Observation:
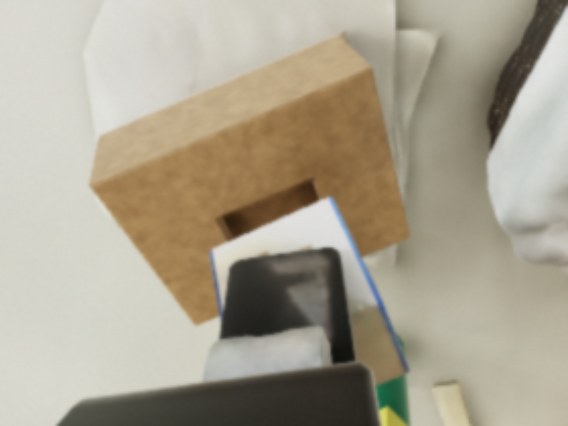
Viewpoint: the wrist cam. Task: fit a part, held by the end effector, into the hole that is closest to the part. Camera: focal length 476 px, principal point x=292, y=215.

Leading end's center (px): x=291, y=261
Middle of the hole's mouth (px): x=281, y=235
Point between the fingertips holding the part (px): x=299, y=321
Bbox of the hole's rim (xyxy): [214, 177, 340, 286]
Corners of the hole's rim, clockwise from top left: x=214, y=218, x=313, y=177, x=340, y=250, x=253, y=286
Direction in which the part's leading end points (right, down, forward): [-0.24, -0.65, 0.72]
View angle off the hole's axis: 40 degrees
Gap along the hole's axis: 29.2 mm
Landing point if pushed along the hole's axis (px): x=269, y=195
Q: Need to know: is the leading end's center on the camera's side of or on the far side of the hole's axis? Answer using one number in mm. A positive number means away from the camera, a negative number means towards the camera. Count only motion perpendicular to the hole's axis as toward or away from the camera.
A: -15.9
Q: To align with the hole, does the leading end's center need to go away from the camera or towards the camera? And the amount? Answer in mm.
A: Away, 15.9 mm
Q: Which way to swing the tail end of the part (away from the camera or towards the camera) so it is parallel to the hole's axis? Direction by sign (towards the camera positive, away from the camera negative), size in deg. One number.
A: 6
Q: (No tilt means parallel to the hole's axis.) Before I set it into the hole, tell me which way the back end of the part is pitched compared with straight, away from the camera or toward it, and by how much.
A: Away from the camera by 6°
